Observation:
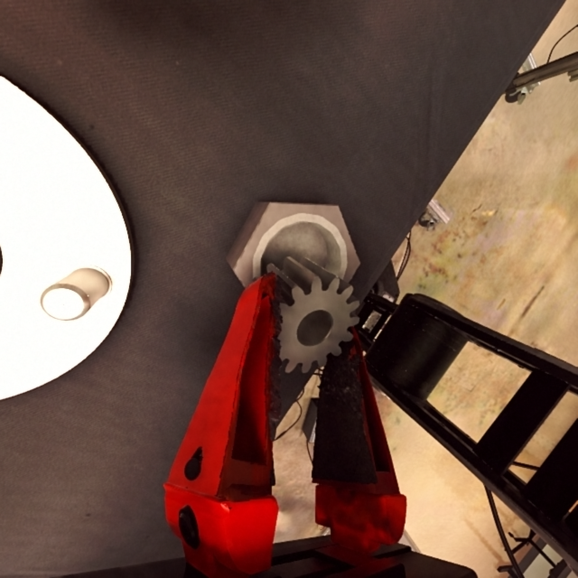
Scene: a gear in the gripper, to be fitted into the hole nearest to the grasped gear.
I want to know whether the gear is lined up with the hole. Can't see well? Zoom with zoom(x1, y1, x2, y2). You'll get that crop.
zoom(120, 160, 350, 390)
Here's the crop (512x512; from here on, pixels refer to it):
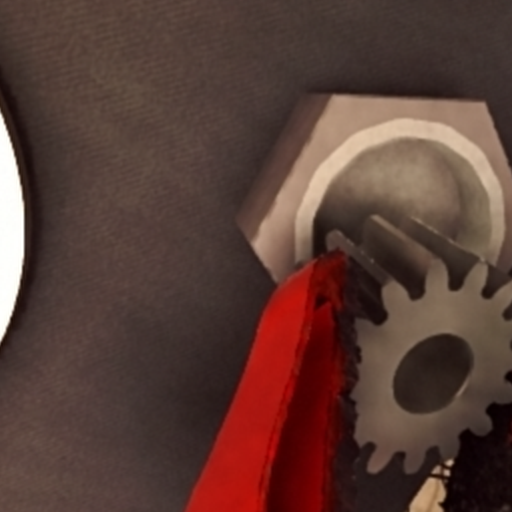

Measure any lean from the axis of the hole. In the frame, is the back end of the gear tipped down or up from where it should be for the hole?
down

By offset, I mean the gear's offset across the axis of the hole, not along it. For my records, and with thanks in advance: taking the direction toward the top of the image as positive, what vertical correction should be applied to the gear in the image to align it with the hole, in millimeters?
+13 mm

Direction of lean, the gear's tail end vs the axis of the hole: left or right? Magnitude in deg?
Right, 3.7°

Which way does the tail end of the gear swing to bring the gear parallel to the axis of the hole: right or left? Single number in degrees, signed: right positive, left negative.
-3.7

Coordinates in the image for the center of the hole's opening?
(406,237)

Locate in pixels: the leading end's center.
(374,312)

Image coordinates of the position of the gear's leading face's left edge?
(273,329)

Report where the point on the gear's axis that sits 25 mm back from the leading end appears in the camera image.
(433,374)

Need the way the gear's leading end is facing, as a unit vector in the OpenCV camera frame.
[-0.41, -0.39, 0.83]

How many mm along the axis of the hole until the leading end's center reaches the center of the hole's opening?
10 mm

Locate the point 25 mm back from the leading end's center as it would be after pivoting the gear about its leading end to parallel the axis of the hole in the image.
(426,363)

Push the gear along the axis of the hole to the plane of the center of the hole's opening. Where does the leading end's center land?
(359,297)

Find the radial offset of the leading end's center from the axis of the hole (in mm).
17 mm
